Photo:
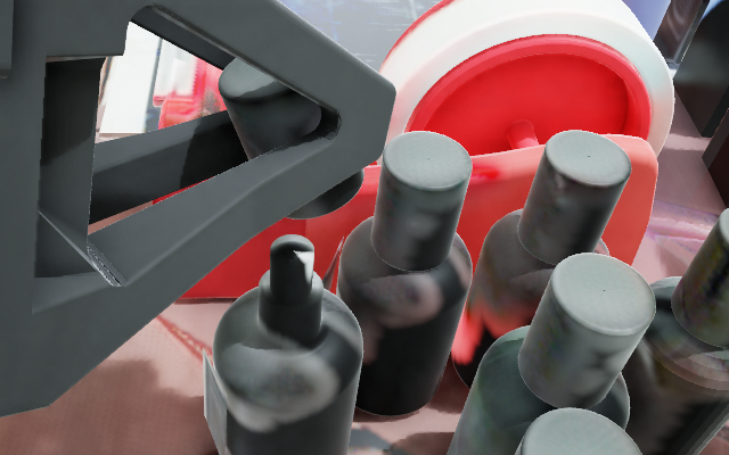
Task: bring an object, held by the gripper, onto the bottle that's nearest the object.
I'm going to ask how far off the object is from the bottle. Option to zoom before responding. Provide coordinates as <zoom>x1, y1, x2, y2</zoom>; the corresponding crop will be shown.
<zoom>180, 30, 470, 320</zoom>
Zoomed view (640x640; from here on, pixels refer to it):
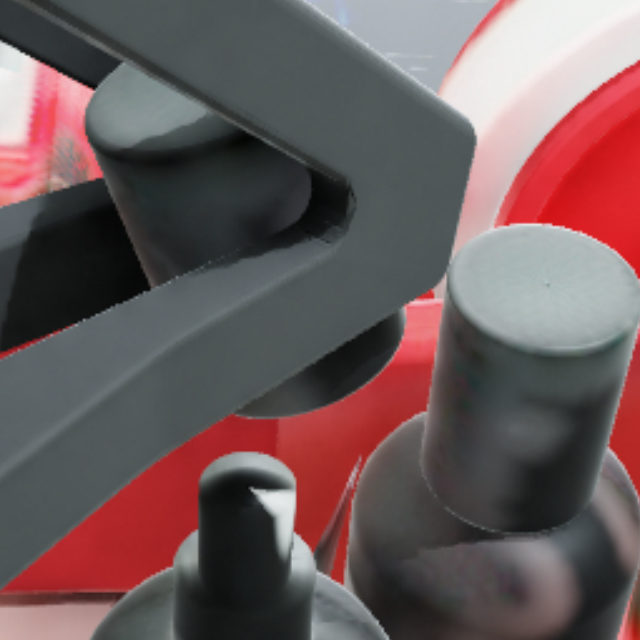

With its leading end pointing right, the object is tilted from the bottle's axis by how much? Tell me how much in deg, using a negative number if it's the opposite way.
+19

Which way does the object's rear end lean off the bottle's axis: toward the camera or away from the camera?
away

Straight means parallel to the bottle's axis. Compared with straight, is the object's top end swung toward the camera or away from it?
The top end is swung away from the camera.

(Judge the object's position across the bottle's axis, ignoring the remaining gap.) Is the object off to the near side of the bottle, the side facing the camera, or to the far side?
far

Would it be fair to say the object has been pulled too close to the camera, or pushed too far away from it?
pushed

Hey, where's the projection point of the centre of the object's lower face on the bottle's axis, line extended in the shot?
(250,413)

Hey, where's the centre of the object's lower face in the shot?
(299,345)

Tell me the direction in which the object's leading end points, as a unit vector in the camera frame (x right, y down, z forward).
[0.23, 0.72, 0.65]

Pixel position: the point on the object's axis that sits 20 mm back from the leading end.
(233,165)

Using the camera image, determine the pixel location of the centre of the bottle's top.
(247,486)

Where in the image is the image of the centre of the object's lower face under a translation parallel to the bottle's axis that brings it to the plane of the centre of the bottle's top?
(294,418)

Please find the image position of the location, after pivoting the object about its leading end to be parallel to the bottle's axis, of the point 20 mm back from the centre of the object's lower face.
(310,168)

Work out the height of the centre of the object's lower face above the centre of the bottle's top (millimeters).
9.6 mm
